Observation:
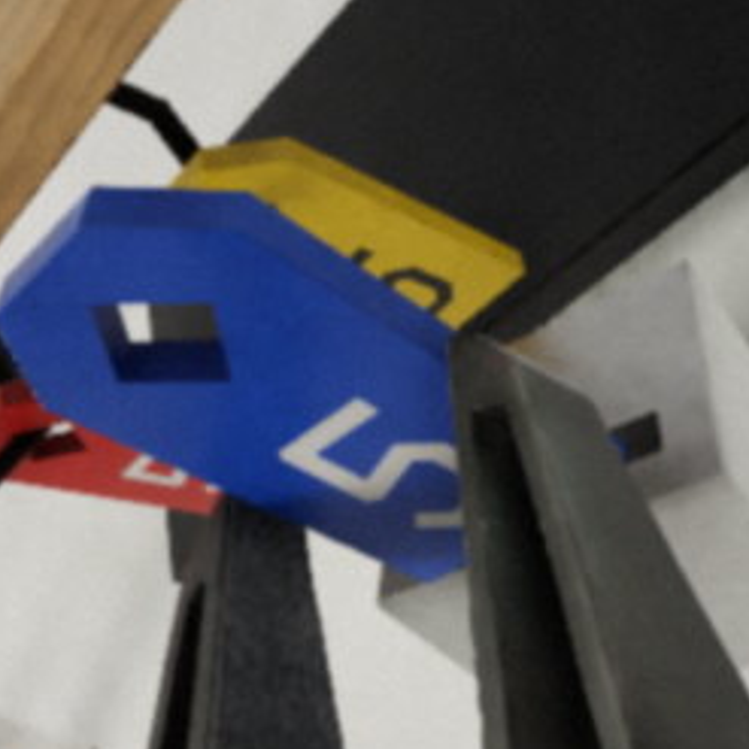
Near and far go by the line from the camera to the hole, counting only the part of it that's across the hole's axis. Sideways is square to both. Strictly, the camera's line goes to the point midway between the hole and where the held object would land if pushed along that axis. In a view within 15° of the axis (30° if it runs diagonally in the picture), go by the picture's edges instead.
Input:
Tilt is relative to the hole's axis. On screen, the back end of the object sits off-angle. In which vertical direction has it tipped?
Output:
Down

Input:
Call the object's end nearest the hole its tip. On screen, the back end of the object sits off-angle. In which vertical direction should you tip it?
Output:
Up

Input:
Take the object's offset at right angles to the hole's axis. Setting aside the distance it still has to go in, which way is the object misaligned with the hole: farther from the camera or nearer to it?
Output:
Nearer

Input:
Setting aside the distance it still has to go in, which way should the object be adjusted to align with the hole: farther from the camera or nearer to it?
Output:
Farther

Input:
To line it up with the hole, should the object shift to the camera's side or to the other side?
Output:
the other side

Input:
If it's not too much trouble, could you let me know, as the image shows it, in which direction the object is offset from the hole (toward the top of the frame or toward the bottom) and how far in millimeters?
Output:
Toward the bottom of the frame, 6 mm

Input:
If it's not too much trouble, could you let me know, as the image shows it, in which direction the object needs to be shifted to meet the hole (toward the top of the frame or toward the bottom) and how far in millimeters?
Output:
Toward the top of the frame, 6 mm
